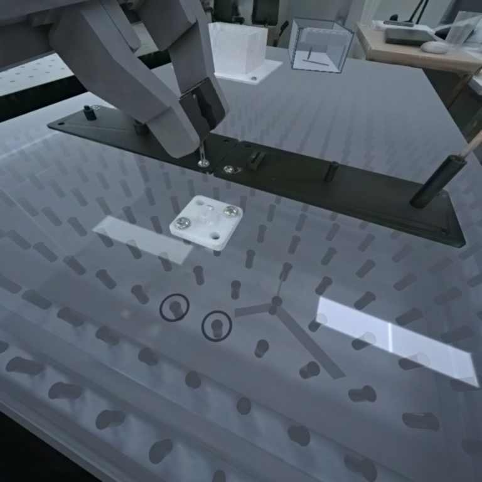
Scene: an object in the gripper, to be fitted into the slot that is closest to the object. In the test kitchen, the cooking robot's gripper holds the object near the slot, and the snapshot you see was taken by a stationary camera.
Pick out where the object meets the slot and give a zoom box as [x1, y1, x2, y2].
[140, 130, 250, 240]
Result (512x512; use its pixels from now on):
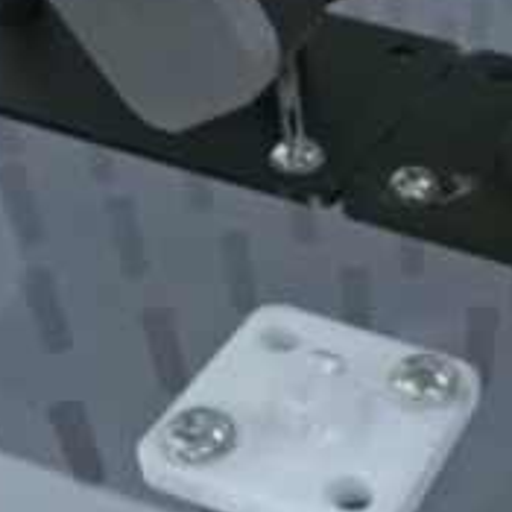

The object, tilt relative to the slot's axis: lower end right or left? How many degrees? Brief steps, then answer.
Lower end at (298,163)
10 mm back along its center line: (287,85)
If it were straight, that would be at (290,81)
The difference has a component of 3.5 px left
At about 9.11 px/mm, that's 3.5 / 9.11 = 0.4 mm
Its upper end leans asin(0.4 / 10) = 2° that way, so its lower end points right
Answer: 2° right

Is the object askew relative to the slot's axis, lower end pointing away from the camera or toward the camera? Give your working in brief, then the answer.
If it were straight, the object would be seen about 59° from end-on
It's seen about 54° from end-on
Its upper end leans 59 - 54 = 5° toward the camera, so its lower end points away from the camera
Answer: Away

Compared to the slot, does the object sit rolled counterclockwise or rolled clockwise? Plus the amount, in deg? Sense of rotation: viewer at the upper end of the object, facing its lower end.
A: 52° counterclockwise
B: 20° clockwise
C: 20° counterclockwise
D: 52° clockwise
C

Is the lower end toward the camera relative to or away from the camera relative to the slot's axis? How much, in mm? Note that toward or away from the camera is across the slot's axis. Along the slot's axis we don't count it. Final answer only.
0.2 mm away
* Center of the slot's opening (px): (314,379)
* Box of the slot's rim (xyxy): [291, 356, 336, 402]
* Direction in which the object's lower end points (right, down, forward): [-0.03, 0.56, 0.83]
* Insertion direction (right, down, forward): [-0.05, 0.63, 0.78]

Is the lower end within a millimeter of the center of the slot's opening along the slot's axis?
No
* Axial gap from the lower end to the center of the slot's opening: 34.8 mm
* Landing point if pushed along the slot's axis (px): (318,378)
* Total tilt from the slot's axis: 5°
